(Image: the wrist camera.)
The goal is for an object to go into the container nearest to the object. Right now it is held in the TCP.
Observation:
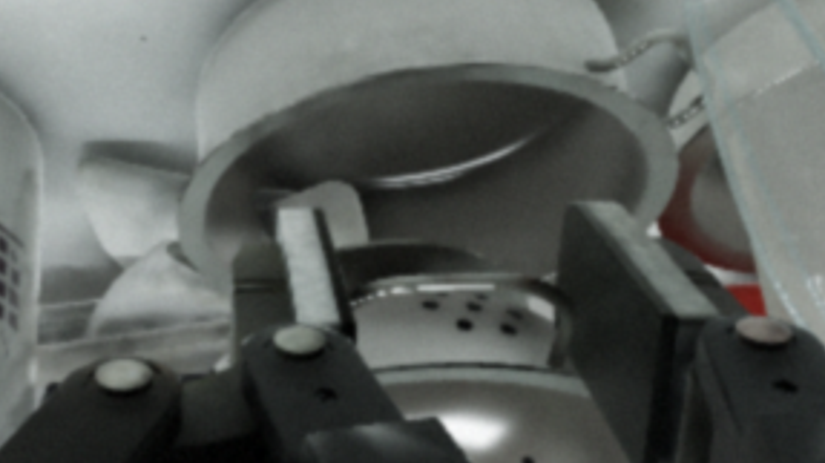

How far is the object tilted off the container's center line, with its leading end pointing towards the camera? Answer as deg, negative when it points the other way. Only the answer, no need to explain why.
-9

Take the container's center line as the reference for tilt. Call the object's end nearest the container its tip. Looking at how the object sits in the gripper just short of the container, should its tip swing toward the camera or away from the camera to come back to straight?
Its tip should swing 9° toward the camera.

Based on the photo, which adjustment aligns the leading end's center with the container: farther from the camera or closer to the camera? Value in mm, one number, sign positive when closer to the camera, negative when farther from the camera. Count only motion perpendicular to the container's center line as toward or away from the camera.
0.7

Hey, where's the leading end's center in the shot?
(381, 328)

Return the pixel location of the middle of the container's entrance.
(421, 217)

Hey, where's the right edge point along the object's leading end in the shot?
(528, 309)

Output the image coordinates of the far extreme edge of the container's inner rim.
(431, 311)

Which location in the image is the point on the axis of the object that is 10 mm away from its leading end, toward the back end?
(387, 372)

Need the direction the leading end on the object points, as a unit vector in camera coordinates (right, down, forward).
[0.00, -0.75, 0.66]

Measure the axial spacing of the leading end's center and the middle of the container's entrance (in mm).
23.1

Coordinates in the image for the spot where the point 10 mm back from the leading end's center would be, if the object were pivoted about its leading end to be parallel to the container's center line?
(388, 375)

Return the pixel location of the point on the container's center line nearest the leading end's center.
(438, 319)

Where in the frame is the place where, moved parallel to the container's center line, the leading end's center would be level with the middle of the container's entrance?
(367, 226)

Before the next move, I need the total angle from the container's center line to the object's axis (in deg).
9

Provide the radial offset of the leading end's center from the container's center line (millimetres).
11.0
